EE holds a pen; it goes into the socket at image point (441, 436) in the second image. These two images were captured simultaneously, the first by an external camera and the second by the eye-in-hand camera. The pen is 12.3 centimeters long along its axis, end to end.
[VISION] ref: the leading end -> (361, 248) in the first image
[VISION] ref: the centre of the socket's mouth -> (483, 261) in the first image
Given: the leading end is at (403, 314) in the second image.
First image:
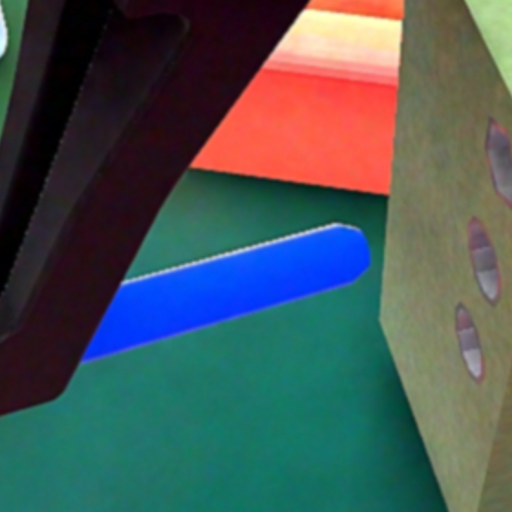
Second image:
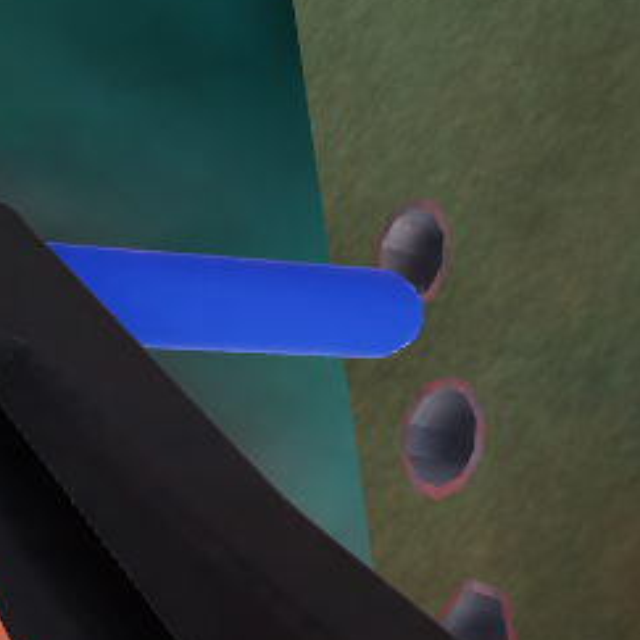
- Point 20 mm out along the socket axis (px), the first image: (326, 299)

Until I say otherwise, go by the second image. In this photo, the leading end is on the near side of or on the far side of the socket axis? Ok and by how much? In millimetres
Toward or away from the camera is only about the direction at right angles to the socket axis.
5.6 mm to the near side

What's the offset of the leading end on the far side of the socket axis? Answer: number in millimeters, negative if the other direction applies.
-5.6
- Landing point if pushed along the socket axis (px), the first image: (453, 227)
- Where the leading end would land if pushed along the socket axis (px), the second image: (504, 339)

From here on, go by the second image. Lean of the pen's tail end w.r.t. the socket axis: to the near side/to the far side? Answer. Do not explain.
Far side

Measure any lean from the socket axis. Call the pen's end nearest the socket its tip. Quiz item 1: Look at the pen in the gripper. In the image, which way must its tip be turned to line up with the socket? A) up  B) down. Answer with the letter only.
B

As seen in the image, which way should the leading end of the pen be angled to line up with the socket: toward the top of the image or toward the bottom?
bottom
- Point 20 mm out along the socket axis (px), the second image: (275, 403)
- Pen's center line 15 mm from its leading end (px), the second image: (261, 305)

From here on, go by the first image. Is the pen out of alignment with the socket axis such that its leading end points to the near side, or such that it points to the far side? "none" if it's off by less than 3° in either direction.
Far side

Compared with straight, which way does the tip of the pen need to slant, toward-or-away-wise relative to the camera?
Toward the camera

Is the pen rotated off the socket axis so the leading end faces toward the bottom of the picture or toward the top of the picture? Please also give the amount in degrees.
3° up

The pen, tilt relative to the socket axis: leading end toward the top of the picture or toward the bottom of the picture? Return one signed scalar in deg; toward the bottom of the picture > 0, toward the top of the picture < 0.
-3
